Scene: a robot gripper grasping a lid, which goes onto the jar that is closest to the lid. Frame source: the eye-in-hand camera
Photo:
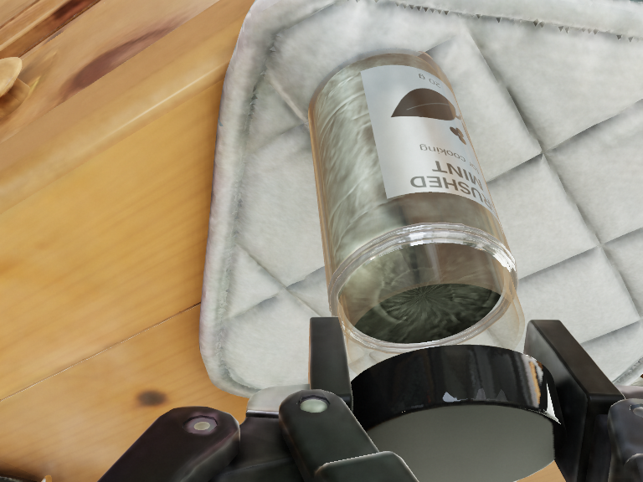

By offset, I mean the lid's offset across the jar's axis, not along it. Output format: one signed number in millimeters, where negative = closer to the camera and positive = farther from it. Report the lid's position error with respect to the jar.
5.5
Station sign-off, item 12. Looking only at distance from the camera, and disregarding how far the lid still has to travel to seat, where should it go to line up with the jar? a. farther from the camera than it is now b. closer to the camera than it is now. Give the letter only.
b
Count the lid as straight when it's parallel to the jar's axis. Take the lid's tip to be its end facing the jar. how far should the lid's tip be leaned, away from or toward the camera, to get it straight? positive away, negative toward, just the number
+3°
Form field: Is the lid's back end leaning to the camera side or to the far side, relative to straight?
The back end leans 3° to the far side.
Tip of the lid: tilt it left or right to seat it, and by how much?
Left by 4°
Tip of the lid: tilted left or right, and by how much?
Right by 4°
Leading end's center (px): (445, 399)
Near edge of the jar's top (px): (420, 283)
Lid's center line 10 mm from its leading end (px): (452, 443)
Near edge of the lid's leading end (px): (433, 345)
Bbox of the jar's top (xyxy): [341, 280, 524, 390]
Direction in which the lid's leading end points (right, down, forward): [-0.02, -0.77, 0.64]
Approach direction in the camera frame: [-0.08, -0.72, 0.69]
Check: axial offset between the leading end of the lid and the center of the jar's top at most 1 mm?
No
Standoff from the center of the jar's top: 11.7 mm
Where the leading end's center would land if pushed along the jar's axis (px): (435, 354)
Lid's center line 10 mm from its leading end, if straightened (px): (455, 441)
